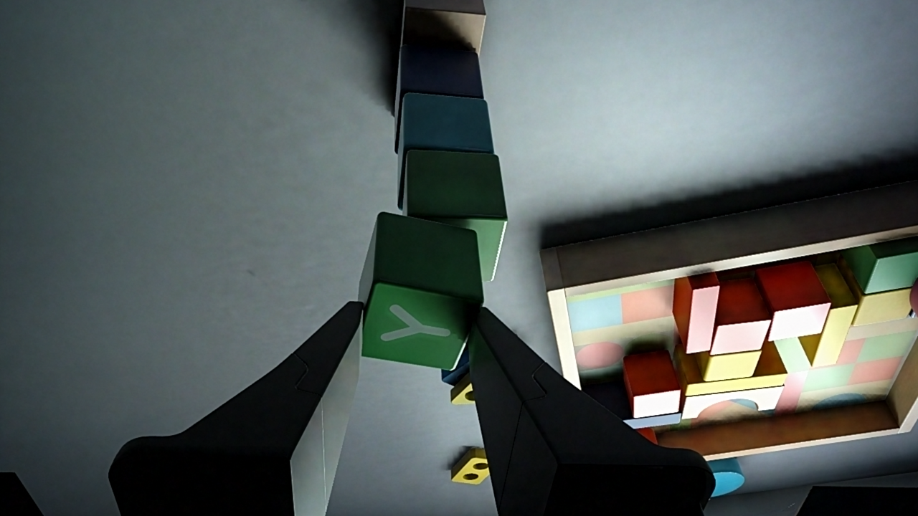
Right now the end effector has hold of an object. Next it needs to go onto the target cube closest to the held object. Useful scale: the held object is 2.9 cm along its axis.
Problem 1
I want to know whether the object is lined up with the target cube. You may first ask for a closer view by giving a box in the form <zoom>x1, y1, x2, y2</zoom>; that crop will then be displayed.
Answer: <zoom>310, 70, 650, 410</zoom>
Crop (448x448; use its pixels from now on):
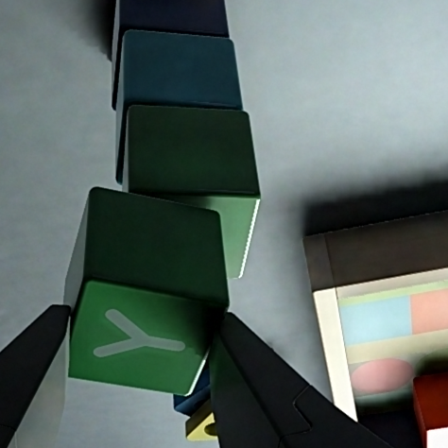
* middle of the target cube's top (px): (189, 238)
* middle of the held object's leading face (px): (141, 246)
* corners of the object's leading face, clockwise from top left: (90, 182), (222, 209), (185, 303), (64, 281)
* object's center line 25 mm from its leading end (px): (140, 326)
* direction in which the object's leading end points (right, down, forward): [-0.05, -0.65, 0.76]
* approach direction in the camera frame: [-0.06, -0.74, 0.67]
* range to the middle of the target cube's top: 20.3 cm
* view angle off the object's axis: 40°
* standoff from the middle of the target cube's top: 2.6 mm
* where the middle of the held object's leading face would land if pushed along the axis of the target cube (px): (140, 238)
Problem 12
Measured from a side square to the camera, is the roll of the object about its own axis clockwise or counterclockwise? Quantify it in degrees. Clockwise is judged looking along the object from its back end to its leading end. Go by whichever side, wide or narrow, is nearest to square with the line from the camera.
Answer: clockwise, 14°
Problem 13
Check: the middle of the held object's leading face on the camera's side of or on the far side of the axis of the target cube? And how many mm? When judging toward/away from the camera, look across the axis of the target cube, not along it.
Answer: camera's side, 0.8 mm
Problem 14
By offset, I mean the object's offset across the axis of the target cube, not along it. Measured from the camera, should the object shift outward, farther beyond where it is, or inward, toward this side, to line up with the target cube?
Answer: Outward
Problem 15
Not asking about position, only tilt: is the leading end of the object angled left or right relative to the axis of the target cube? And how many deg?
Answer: 0°
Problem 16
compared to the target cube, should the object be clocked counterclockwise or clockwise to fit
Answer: counterclockwise
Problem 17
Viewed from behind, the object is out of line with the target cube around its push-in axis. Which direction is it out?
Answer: Clockwise
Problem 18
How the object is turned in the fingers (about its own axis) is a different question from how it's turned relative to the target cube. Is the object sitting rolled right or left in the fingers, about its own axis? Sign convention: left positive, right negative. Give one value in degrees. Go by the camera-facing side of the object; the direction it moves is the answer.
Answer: -11
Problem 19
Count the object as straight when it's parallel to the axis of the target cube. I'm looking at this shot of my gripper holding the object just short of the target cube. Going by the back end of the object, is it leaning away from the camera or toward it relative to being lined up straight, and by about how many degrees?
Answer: Toward the camera, 8°
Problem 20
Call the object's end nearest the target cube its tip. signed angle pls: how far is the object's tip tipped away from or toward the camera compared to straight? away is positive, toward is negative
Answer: +8°
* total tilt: 8°
